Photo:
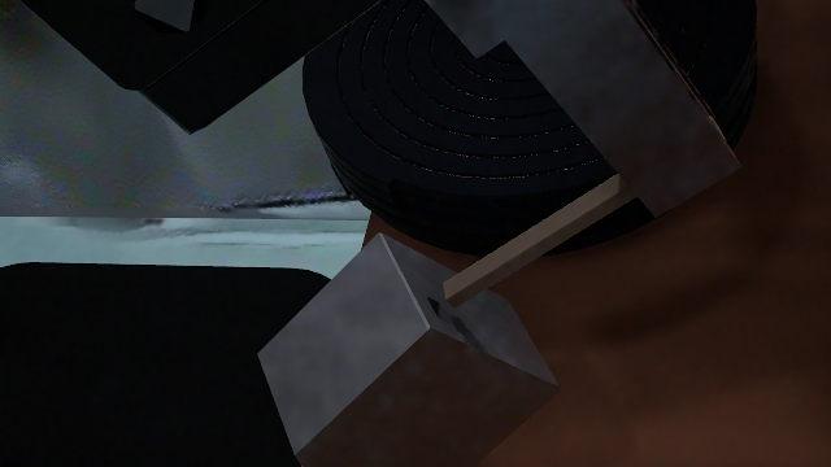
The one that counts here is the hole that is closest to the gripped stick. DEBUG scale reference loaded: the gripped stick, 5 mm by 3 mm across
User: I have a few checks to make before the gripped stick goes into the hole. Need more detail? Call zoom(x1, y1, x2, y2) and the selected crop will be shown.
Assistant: zoom(380, 170, 570, 360)
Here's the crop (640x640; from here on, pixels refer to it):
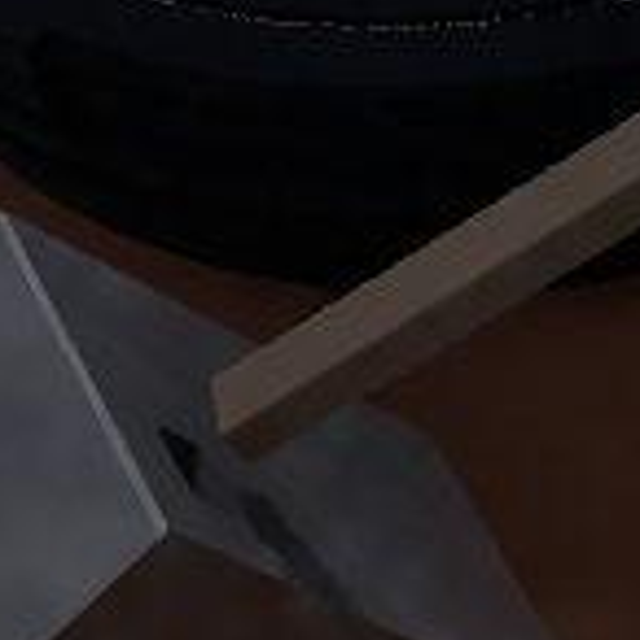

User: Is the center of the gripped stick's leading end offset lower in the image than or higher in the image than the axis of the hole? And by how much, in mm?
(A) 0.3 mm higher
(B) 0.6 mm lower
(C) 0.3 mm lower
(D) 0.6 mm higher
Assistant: D

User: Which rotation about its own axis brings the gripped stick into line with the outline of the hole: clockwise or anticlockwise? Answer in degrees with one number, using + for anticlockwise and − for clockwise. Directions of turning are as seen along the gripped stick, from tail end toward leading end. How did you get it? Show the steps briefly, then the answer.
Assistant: Across its leading end, its midline runs from (215, 407) to (247, 436)
Matched to the hole, that would run from (216, 412) to (246, 432)
So it's rolled about 13° clockwise
Final answer: 13

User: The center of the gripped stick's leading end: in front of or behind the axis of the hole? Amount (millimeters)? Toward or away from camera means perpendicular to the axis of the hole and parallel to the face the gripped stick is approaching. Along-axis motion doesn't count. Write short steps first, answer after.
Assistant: Leading end at (231, 422), hole at (196, 471)
Gap along the axis ≈ 2.2 mm
Pushed straight in, it lands at (203, 448)
Its miss has a component of 21.1 px away from the viewer
Scale that way ≈ 5.91 px/mm
Offset = 21.1 / 5.91 = 3.6 mm
Final answer: 3.6 mm behind

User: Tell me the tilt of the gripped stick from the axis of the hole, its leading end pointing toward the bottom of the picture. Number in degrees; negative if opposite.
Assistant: -11

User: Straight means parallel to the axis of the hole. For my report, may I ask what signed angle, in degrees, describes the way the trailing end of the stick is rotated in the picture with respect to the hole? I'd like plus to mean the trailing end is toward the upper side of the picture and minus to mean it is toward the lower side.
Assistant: -11°
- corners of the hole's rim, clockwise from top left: (155, 424), (198, 445), (237, 518), (194, 498)
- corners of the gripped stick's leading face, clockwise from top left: (209, 376), (242, 405), (253, 468), (221, 439)
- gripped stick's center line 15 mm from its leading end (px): (457, 282)
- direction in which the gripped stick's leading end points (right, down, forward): [-0.79, 0.51, 0.34]
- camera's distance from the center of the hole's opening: 20.8 cm
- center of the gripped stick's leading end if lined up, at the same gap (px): (224, 444)
